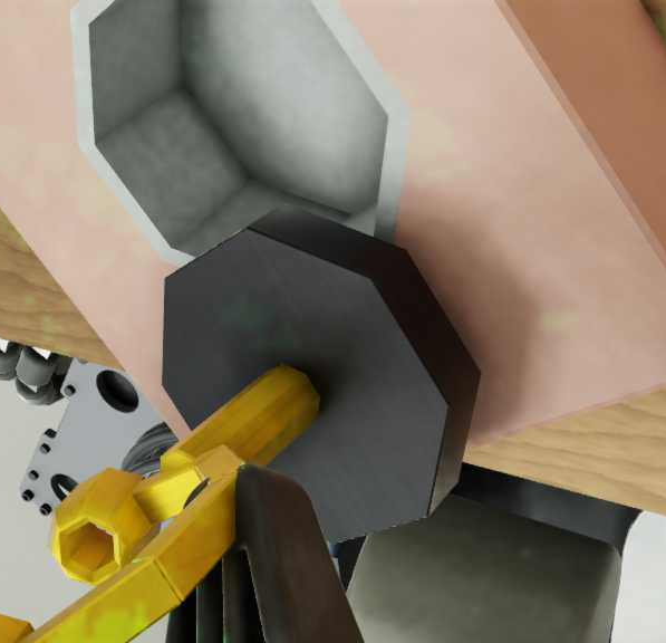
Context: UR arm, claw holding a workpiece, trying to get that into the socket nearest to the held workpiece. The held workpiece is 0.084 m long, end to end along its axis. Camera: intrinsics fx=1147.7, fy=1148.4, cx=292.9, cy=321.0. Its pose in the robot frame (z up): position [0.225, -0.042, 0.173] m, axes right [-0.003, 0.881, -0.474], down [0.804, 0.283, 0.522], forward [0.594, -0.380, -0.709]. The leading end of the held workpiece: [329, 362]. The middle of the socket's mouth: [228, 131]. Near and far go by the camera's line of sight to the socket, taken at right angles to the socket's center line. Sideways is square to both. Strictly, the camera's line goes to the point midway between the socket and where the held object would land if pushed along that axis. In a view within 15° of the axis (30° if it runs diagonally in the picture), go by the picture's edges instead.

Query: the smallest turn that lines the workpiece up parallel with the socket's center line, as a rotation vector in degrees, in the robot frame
[-5, 5, 0]
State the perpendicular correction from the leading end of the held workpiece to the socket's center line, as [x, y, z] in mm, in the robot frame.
[-29.2, -19.9, 0.0]
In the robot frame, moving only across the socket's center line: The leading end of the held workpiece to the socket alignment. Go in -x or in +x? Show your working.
Move down in the image ≈ -33.4 mm, along [0.60, 0.80, 0.00]
Move away from the camera ≈ -11.4 mm, along [0.80, -0.60, 0.00]
x: -33.4 × 0.6 + -11.4 × 0.8 = -29.2 mm
Final answer: -x
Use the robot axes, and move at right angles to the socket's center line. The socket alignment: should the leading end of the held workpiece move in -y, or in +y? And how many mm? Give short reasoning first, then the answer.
Move down in the image ≈ -33.4 mm, along [0.60, 0.80, 0.00]
Move away from the camera ≈ -11.4 mm, along [0.80, -0.60, 0.00]
y: -33.4 × 0.8 + -11.4 × -0.6 = -19.9 mm
Final answer: -y, 19.9 mm
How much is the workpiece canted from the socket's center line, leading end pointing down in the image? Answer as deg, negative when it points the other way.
+7
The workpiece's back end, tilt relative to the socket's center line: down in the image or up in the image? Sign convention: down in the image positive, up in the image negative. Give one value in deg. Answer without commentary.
-7
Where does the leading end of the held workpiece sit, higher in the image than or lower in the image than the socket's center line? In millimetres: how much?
lower, 33.4 mm
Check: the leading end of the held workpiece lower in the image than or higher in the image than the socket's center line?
lower
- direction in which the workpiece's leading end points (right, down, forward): [0.55, -0.42, 0.72]
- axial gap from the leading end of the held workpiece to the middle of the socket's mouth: 6.6 mm
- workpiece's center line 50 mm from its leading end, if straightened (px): [131, 602]
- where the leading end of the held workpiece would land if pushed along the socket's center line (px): [349, 338]
